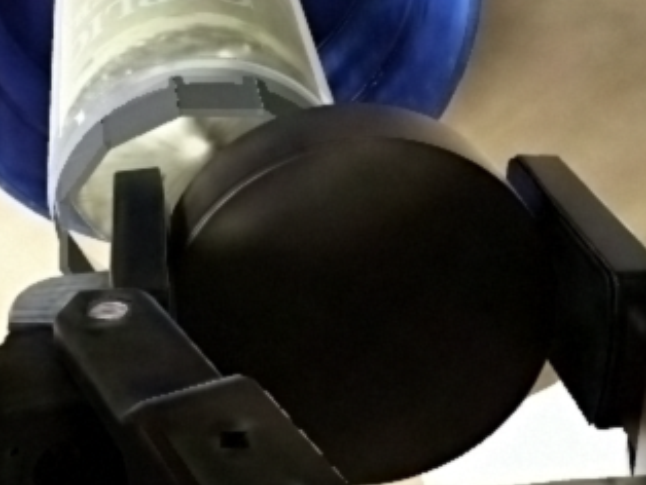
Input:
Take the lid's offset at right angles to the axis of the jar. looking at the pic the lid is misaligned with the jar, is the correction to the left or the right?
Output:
to the left
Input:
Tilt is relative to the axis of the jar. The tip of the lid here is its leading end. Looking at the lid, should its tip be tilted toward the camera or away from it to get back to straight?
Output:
toward
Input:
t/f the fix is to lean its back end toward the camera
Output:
false
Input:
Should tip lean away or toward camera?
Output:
toward
